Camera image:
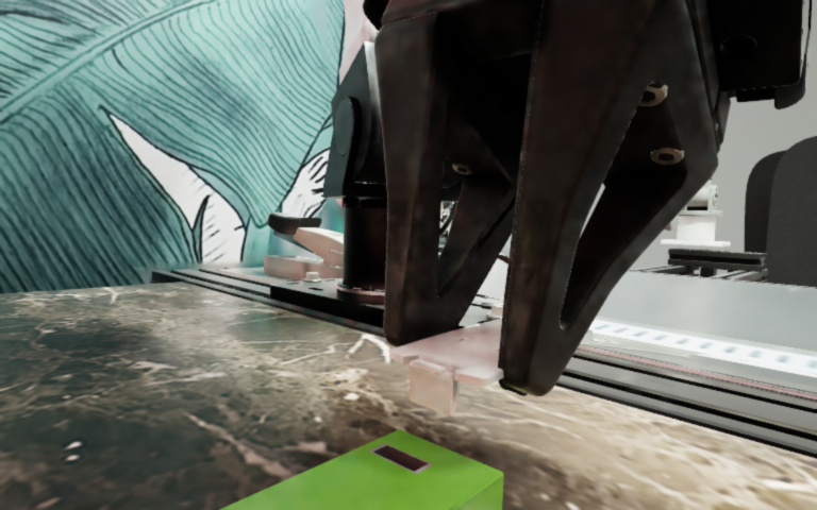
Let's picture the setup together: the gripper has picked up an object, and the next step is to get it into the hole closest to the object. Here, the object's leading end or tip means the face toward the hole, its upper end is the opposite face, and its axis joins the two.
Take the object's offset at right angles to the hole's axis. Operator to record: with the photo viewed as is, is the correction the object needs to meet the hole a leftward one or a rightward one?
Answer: Leftward
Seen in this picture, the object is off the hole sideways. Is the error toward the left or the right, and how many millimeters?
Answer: Toward the right, 6.1 mm
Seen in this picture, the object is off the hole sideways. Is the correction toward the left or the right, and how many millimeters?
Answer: Toward the left, 6.1 mm
